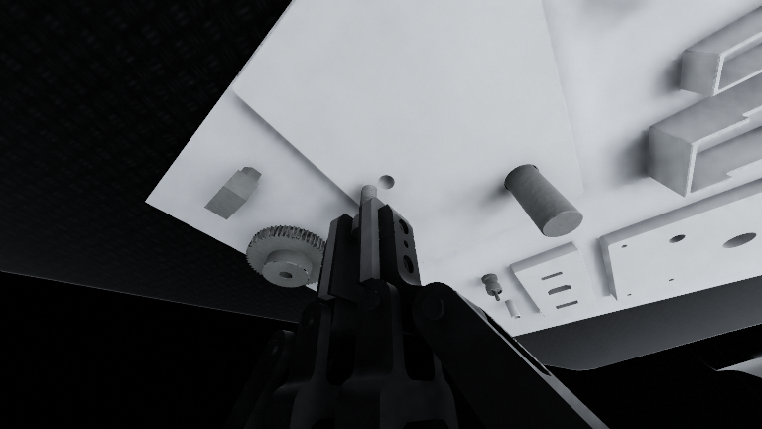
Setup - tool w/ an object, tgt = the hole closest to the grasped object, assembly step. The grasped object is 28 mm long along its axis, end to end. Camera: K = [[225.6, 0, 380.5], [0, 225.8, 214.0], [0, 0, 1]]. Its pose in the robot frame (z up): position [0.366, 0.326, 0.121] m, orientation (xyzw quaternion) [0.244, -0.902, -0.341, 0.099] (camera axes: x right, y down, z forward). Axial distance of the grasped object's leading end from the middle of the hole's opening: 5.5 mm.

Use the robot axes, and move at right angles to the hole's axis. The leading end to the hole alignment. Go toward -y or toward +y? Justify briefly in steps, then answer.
Move to the right ≈ 8.8 mm, along [-0.86, -0.50, 0.00]
Move away from the viewer ≈ -0.9 mm, along [-0.50, 0.86, 0.00]
y: 8.8 × -0.5 + -0.9 × 0.86 = -5.2 mm
Final answer: -y
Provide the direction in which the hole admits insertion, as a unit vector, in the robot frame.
[0.00, 0.00, -1.00]
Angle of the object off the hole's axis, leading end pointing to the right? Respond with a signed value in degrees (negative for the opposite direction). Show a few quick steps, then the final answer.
Leading end at (369, 189)
10 mm back along its center line: (368, 204)
If it were straight, that would be at (368, 201)
The difference has a component of 0.8 px to the left
At about 2.05 px/mm, that's 0.8 / 2.05 = 0.4 mm
Its rear end leans asin(0.4 / 10) = 2° that way, so its leading end points to the right
Final answer: 2
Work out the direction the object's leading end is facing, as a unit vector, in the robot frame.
[0.05, -0.16, -0.99]
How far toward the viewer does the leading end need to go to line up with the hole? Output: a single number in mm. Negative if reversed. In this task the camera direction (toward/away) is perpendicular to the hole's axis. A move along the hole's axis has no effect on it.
0.9
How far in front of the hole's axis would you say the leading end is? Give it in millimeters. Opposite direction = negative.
-0.9
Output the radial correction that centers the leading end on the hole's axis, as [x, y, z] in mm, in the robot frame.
[-7.1, -5.2, 0.0]
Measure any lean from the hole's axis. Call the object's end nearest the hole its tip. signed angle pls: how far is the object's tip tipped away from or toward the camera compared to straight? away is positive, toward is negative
-9°
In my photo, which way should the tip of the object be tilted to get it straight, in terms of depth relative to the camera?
Away from the camera
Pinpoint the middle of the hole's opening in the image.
(386, 182)
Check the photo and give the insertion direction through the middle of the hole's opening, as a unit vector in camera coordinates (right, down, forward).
[-0.01, -0.66, 0.75]
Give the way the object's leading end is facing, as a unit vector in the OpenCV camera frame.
[0.03, -0.78, 0.63]
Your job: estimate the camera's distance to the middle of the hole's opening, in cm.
12.2 cm
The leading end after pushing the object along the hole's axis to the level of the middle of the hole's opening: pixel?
(369, 184)
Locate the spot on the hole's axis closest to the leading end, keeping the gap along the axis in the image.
(386, 188)
